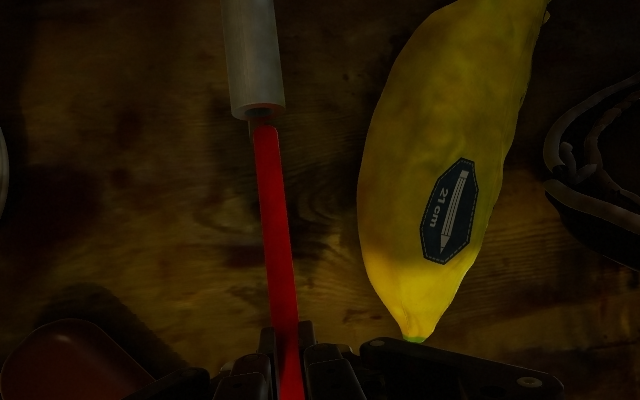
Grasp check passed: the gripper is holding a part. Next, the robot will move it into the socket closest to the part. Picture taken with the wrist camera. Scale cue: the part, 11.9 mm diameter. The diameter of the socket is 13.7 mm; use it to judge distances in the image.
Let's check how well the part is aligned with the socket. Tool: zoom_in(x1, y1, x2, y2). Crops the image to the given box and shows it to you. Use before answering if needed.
zoom_in(220, 70, 350, 200)
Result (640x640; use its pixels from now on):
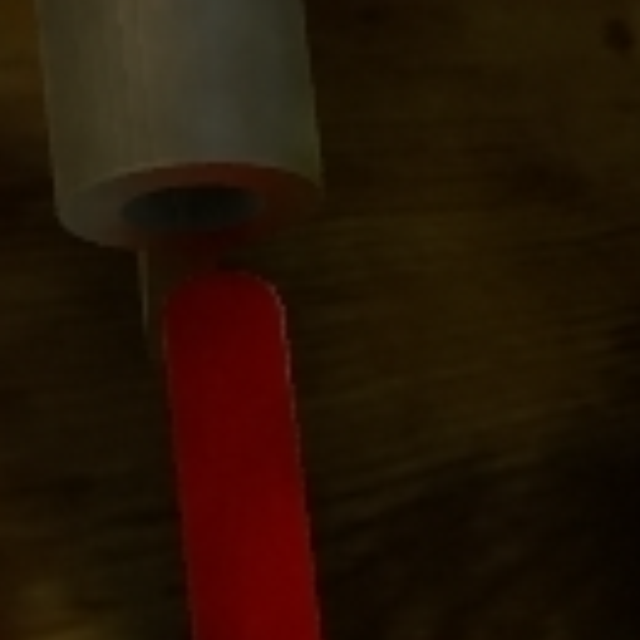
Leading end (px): (219, 288)
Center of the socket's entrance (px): (192, 209)
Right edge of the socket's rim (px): (266, 203)
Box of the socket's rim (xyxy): [119, 184, 265, 233]
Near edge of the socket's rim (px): (189, 184)
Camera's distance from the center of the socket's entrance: 19.6 cm
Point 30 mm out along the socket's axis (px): (227, 521)
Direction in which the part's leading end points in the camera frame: [-0.13, -0.95, 0.27]
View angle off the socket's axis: 71°
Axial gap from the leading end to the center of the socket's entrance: 0.0040 m
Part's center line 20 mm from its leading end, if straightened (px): (241, 482)
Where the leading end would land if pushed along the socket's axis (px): (215, 250)
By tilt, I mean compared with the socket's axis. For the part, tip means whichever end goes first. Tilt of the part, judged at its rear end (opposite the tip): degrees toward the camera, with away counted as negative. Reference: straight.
10°
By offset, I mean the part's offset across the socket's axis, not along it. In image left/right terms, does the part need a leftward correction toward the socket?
Yes
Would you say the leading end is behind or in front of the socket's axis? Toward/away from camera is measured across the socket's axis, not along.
Behind
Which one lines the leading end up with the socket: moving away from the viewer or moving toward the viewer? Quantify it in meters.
Toward, 0.0131 m
